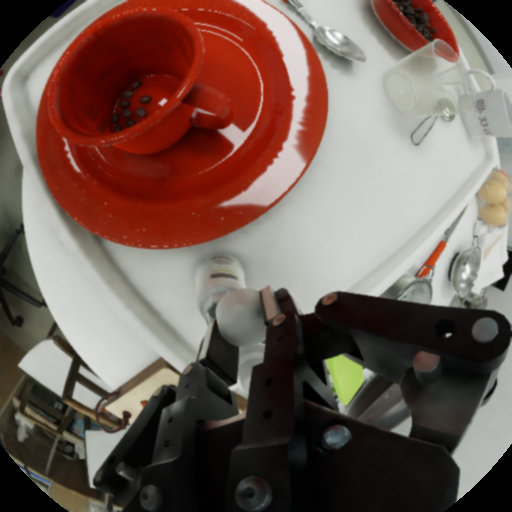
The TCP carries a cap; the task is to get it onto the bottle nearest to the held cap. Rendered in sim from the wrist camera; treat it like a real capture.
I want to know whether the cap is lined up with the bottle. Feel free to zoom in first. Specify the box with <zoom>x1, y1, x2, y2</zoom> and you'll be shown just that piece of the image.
<zoom>170, 220, 300, 350</zoom>
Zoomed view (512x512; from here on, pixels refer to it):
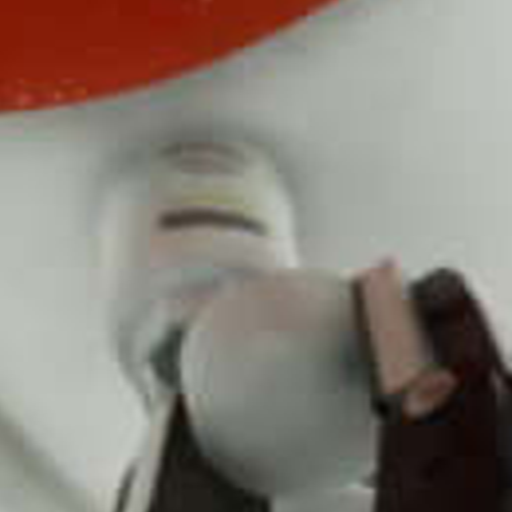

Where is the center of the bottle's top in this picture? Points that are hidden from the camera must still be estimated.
(215, 381)

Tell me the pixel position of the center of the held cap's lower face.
(291, 364)

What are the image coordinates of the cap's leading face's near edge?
(275, 270)

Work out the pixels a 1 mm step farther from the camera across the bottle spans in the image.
5.2

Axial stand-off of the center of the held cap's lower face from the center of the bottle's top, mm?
10.9 mm

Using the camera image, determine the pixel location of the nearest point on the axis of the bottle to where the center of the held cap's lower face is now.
(220, 420)

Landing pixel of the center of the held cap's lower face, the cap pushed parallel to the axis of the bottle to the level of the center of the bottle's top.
(280, 327)

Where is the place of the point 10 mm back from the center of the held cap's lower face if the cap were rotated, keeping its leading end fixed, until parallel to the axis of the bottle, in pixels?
(302, 402)

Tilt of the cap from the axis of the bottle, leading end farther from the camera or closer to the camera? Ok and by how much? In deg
4° closer

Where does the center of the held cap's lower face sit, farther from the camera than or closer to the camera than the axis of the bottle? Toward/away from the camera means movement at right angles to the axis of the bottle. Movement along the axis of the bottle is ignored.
Closer

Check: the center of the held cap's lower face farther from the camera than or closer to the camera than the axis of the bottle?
Closer

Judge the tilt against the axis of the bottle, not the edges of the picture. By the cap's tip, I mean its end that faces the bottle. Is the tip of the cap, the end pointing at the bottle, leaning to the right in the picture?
Yes
